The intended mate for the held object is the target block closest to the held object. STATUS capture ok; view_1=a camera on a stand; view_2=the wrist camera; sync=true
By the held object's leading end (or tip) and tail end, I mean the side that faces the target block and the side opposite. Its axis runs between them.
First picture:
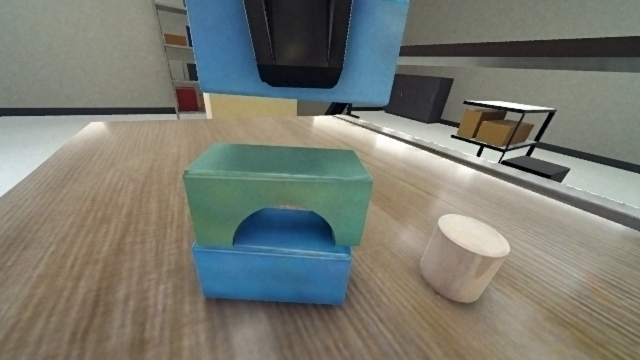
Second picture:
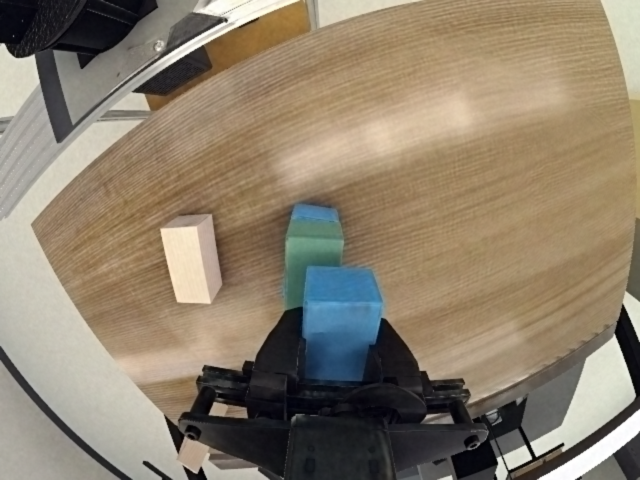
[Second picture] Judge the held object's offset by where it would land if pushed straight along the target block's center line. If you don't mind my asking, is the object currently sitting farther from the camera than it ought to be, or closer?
farther
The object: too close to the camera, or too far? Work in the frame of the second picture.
Too far
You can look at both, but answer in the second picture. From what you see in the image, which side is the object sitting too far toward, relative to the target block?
The right
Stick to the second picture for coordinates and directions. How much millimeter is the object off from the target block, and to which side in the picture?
12.2 mm to the right
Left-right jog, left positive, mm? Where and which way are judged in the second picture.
12.2 mm
